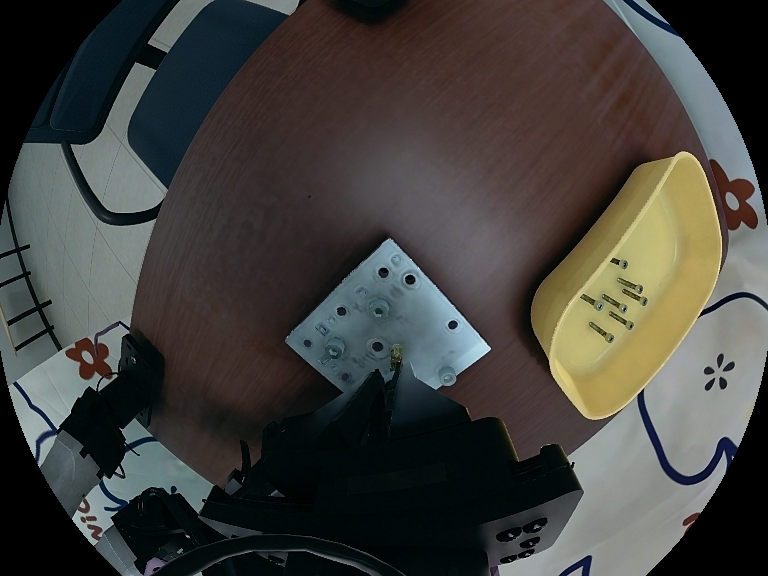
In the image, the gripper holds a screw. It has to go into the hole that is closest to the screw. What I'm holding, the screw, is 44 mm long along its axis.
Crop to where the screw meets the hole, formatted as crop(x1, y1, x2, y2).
crop(360, 280, 460, 380)
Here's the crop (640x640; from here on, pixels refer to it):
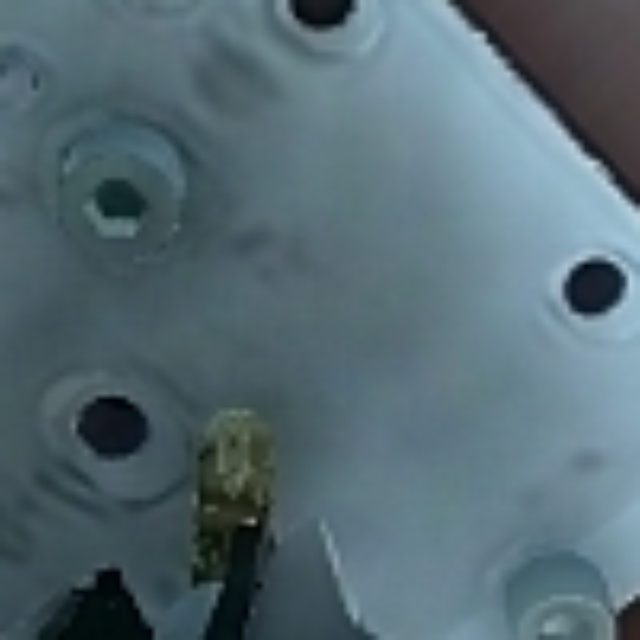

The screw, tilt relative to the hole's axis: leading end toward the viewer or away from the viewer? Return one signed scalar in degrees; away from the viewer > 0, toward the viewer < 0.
1

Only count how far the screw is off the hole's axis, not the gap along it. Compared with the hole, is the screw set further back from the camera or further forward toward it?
Further forward
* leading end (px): [235, 436]
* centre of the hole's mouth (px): [112, 428]
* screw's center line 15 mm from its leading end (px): [233, 513]
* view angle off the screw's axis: 30°
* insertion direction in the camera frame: [0.07, -0.30, 0.95]
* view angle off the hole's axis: 31°
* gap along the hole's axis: 9 mm
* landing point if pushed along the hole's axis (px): [237, 393]
